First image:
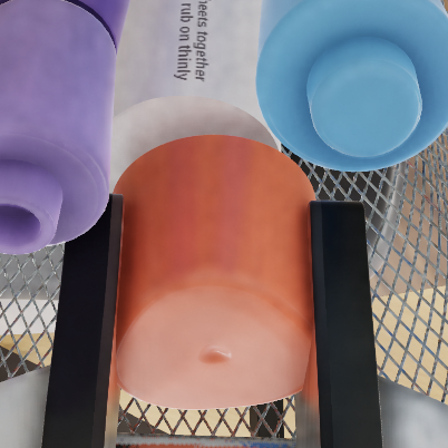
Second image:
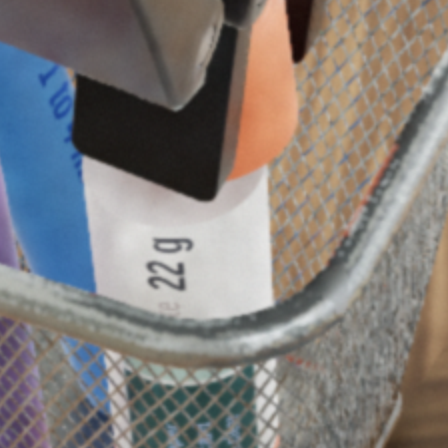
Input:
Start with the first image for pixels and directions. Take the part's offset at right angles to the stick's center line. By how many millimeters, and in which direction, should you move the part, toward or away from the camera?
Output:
2.5 mm toward the camera
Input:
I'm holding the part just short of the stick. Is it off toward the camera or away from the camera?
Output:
It's off away from the camera.
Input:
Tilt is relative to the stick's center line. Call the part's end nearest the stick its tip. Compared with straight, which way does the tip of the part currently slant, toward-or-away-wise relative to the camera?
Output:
Away from the camera
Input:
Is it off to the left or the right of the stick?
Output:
right
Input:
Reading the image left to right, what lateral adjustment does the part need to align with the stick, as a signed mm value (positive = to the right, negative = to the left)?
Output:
-3.9 mm
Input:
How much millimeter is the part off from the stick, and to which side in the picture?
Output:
3.9 mm to the right
